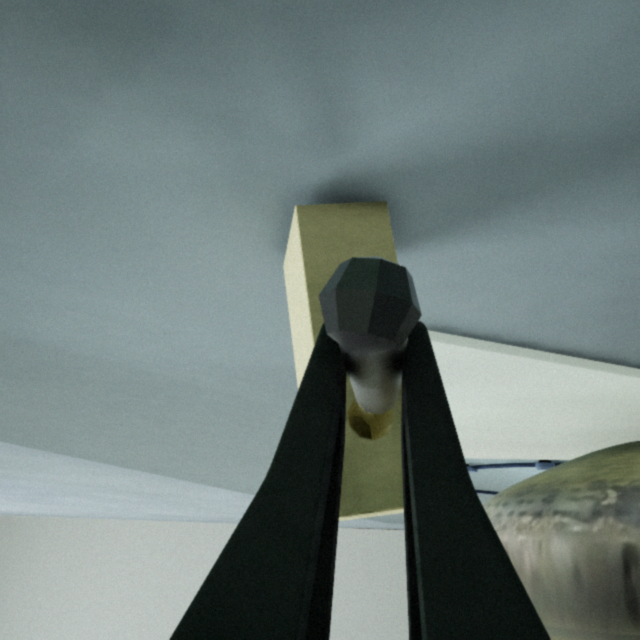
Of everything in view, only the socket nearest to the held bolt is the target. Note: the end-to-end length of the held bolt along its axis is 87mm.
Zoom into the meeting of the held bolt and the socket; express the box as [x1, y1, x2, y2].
[320, 320, 500, 500]
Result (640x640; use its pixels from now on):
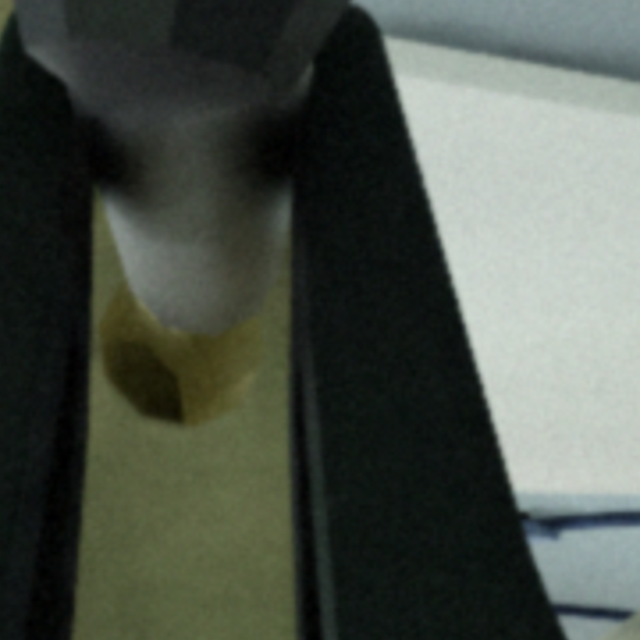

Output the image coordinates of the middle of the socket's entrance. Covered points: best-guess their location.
(181, 342)

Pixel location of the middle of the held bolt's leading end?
(202, 257)

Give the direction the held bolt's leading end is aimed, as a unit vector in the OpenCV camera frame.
[0.10, 0.25, 0.96]

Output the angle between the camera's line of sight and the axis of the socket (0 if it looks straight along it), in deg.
16.4°

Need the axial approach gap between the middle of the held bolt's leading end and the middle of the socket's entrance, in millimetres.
18.2 mm

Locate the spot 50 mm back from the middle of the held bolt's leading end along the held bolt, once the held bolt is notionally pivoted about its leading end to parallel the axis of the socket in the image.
(414, 31)

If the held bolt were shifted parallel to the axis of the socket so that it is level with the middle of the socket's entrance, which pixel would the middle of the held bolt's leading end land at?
(152, 310)

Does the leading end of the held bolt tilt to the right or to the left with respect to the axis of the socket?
Right

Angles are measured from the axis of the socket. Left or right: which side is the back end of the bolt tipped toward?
Left

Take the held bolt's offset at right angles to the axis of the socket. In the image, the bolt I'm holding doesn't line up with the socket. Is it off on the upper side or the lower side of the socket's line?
upper

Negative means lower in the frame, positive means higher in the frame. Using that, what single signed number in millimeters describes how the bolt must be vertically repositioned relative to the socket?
-2.4 mm

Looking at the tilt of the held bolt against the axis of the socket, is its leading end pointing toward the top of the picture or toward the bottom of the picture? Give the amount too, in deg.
Up, 4.8°
